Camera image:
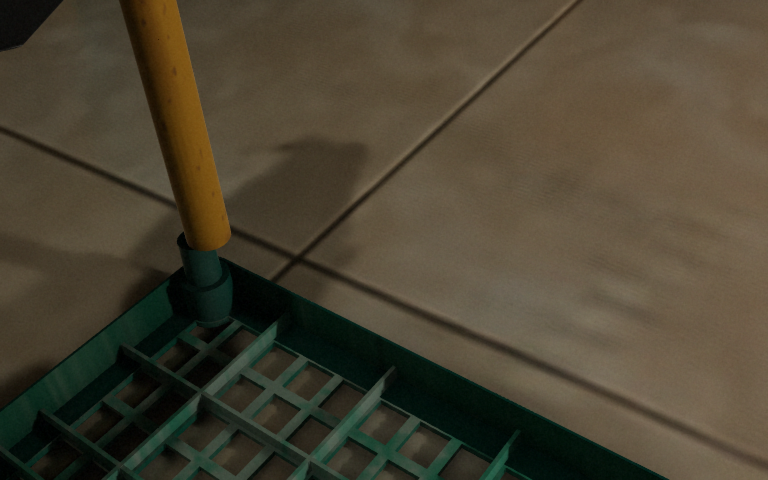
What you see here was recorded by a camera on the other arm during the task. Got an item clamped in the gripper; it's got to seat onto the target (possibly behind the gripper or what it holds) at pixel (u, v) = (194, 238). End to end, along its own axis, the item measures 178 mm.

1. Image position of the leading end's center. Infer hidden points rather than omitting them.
[208, 236]
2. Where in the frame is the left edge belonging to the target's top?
[176, 243]
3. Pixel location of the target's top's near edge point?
[197, 249]
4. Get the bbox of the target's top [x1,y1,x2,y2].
[176, 227, 211, 250]
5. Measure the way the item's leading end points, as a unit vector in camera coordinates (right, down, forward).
[0.07, 0.76, 0.65]
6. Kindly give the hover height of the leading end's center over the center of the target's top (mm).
3 mm
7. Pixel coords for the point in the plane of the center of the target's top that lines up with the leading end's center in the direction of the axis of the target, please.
[210, 241]
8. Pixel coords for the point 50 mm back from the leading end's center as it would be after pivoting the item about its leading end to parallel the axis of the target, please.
[183, 142]
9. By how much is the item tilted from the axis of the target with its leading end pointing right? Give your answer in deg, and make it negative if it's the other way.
0
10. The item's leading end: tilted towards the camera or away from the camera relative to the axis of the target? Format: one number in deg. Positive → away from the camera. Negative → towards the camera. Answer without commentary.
0
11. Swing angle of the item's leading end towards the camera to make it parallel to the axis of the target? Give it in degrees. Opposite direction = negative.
0
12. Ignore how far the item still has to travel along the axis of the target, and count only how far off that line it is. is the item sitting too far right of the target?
yes
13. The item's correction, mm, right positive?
-6 mm
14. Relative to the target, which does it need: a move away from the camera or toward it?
away
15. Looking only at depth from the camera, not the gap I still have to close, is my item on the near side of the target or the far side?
It's on the near side.
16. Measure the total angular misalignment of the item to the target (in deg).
0°
